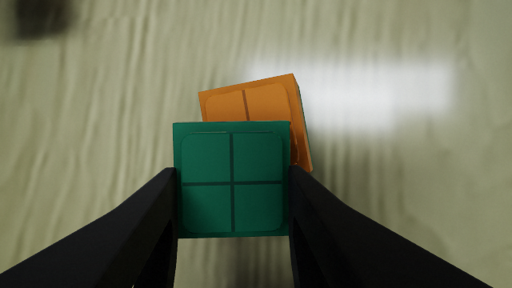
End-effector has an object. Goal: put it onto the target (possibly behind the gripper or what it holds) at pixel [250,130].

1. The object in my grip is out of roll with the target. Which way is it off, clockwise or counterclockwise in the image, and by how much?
Clockwise, by 9°.
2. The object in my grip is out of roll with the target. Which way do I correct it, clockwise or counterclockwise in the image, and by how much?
Counterclockwise, by 9°.
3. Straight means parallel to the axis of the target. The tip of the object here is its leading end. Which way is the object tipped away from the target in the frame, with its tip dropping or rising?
rising
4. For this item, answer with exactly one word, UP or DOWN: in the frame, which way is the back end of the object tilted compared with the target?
DOWN
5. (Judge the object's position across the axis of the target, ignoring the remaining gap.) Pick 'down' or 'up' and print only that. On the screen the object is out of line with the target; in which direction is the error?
down
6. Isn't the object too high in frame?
No
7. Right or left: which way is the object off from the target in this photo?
It's off to the left.
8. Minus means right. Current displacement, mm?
3.6 mm
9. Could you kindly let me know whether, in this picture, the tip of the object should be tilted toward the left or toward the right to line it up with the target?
The tip should be tilted toward the right.
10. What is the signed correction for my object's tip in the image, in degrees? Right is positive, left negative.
12°
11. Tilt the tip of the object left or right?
Right
